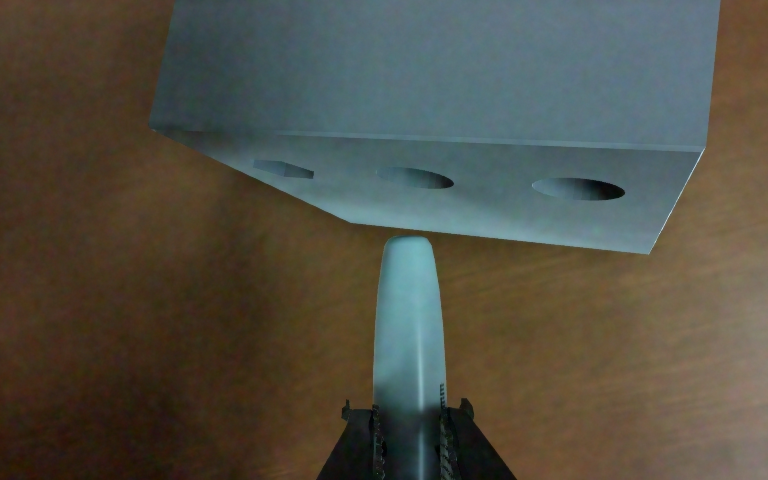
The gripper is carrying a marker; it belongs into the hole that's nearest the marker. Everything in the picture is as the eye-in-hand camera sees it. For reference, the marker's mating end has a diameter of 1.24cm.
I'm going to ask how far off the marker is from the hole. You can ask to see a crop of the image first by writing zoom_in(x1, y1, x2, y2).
zoom_in(200, 30, 650, 480)
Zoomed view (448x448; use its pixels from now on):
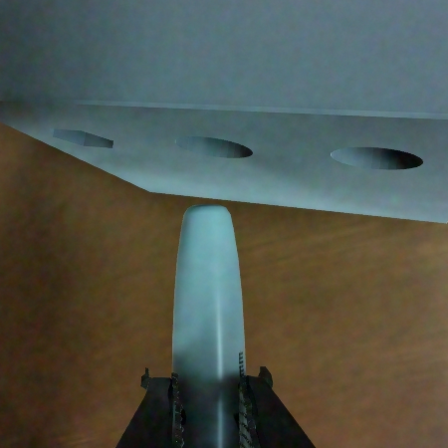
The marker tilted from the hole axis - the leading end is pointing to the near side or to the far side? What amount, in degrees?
3° to the near side
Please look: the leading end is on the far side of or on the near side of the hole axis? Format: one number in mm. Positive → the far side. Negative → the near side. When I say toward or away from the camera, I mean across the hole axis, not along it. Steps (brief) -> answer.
Leading end at (206, 205), hole at (213, 147)
Gap along the axis ≈ 12.1 mm
Pushed straight in, it lands at (217, 136)
Its miss has a component of 11.9 px to the near side
Scale that way ≈ 1.33 px/mm
Offset = 11.9 / 1.33 = 8.9 mm
=> -8.9
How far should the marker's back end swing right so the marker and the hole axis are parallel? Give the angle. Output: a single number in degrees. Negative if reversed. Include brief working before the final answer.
Leading end at (206, 205)
30 mm back along its center line: (208, 385)
If it were straight, that would be at (178, 384)
The difference has a component of 30.6 px right
At about 6.08 px/mm, that's 30.6 / 6.08 = 5.0 mm
Its back end leans asin(5.0 / 30) = 10° that way, so its leading end points left
=> -10
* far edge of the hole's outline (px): (212, 156)
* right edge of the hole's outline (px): (252, 153)
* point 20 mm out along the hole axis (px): (196, 253)
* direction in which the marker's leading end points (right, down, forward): [-0.01, -1.00, 0.07]
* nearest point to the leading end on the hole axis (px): (203, 210)
